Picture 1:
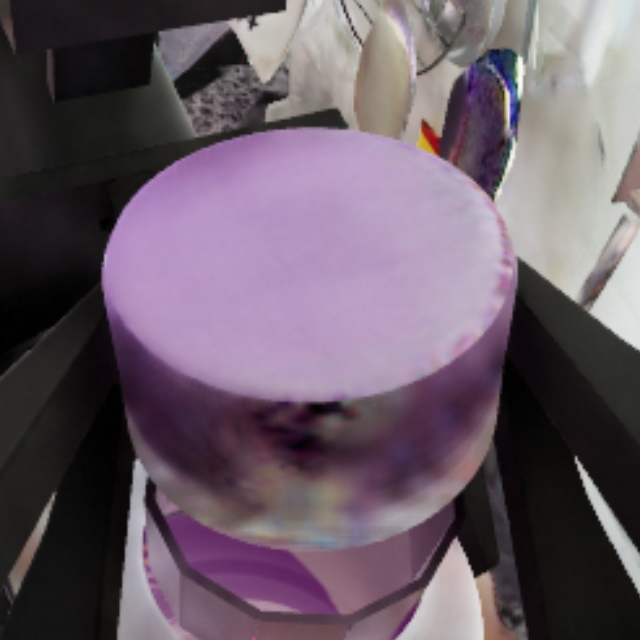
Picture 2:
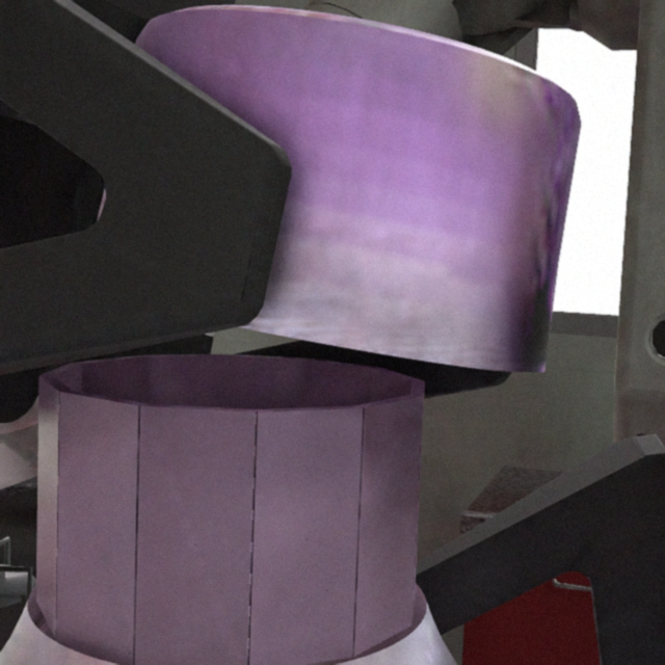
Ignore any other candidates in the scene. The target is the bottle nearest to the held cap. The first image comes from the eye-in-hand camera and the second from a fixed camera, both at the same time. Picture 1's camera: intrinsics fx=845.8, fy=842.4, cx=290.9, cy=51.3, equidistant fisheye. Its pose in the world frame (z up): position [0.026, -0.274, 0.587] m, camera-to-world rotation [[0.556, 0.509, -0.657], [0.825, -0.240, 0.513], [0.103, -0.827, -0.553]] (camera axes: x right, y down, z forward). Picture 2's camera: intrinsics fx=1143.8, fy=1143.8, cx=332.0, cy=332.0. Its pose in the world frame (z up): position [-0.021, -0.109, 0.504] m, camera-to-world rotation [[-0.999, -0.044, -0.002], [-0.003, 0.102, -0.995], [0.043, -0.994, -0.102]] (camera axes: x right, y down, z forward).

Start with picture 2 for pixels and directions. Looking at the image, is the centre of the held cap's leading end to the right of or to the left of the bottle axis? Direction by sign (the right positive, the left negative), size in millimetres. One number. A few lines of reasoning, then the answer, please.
Leading end at (313, 331), bottle at (236, 377)
Gap along the axis ≈ 6.1 mm
Pushed straight on, it lands at (310, 388)
Its miss has a component of 74.9 px to the right
Scale that way ≈ 9.22 px/mm
Offset = 74.9 / 9.22 = 8.1 mm
Final answer: 8.1
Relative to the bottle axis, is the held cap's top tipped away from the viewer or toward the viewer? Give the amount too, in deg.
3° away
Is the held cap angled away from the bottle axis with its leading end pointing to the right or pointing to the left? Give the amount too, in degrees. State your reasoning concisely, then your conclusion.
Leading end at (313, 331)
20 mm back along its center line: (348, 144)
If it were straight, that would be at (321, 139)
The difference has a component of 27.6 px to the right
At about 9.56 px/mm, that's 27.6 / 9.56 = 2.9 mm
Its top leans asin(2.9 / 20) = 8° that way, so its leading end points to the left
Final answer: 8° left
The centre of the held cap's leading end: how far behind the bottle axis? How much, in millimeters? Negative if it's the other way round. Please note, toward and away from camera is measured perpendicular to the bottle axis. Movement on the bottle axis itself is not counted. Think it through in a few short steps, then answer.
Picture 2: leading end at (313, 331), bottle at (236, 377)
Picture 1: leading end at (311, 392), bottle at (308, 478)
Let g be the gap along the axis, d the offset away from picture 2's camera, and s the offset to the right in picture 2
s ≈ 8.1 mm
In picture 2 it looks 5.2 mm out along the axis: 0.99 g + 0.14 d = 5.2
In picture 1 it looks 11.4 mm out along the axis: 0.47 g - 0.68 d + 0.56 s = 11.4
Solving: g = 6.1 mm, d = -5.9 mm
Final answer: -5.9
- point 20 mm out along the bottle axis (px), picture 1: (330, 399)
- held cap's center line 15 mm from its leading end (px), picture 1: (310, 316)
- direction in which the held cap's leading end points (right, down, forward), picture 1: [0.03, 0.87, 0.48]
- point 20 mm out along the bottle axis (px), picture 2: (242, 196)
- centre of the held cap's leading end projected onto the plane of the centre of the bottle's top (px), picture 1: (306, 415)
